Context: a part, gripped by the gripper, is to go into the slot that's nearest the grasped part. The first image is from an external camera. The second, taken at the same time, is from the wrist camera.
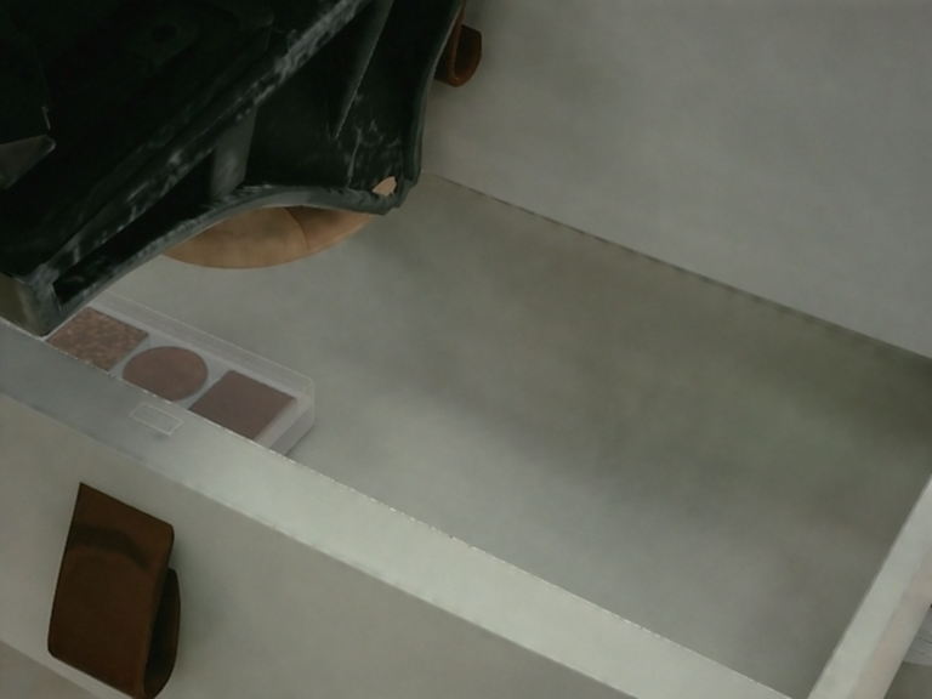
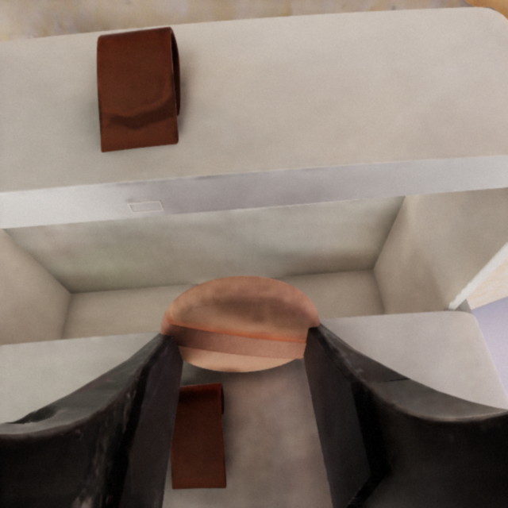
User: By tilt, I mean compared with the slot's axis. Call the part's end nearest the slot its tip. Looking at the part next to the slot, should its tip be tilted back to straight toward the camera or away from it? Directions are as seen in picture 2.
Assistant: Its tip should be tilted back toward the camera.
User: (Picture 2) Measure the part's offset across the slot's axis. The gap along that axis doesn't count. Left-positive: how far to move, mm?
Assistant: 22.0 mm
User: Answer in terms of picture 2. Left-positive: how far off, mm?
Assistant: -22.0 mm
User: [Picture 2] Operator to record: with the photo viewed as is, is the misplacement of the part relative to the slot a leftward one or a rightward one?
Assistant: Rightward
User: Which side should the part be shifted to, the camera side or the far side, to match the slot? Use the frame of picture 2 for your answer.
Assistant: The camera side, 6.2 mm.
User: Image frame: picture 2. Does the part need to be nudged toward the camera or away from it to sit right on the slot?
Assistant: Toward it
